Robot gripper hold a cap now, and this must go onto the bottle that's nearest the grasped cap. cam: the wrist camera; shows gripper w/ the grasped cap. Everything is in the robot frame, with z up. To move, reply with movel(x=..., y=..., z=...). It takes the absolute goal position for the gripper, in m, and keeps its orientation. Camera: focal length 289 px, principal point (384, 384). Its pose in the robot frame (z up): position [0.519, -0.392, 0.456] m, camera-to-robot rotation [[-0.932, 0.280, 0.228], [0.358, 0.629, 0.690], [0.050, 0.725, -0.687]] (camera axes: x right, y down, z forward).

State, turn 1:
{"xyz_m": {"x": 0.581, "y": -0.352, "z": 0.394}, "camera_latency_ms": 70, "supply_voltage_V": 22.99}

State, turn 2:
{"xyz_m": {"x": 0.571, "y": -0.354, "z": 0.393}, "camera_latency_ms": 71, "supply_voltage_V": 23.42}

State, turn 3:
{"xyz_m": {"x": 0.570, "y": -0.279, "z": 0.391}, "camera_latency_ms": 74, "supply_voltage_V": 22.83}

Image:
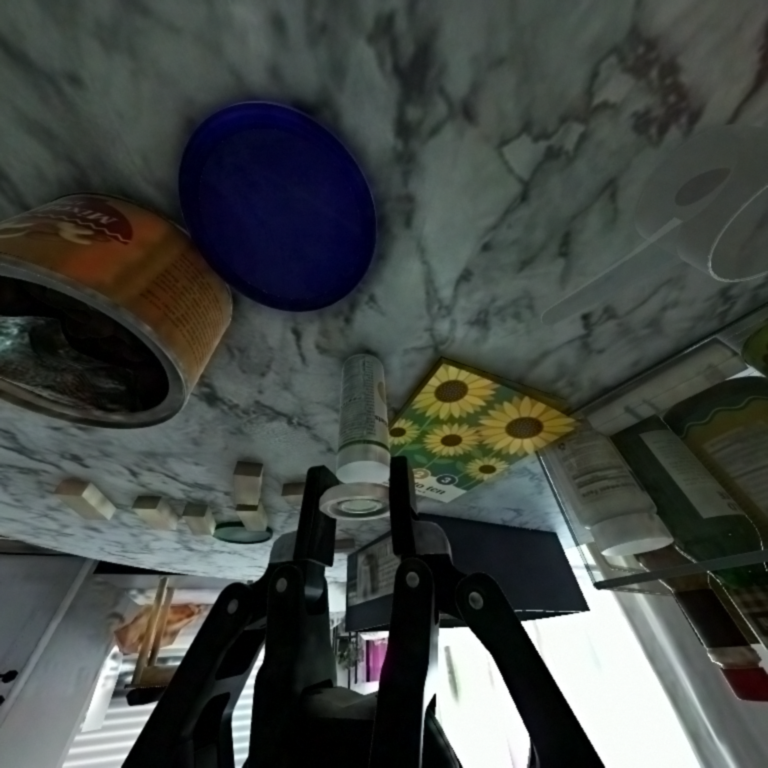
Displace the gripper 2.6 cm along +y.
movel(x=0.570, y=-0.253, z=0.391)

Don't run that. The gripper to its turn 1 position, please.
movel(x=0.581, y=-0.352, z=0.394)

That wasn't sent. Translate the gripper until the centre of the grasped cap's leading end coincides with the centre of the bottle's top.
movel(x=0.576, y=-0.262, z=0.373)
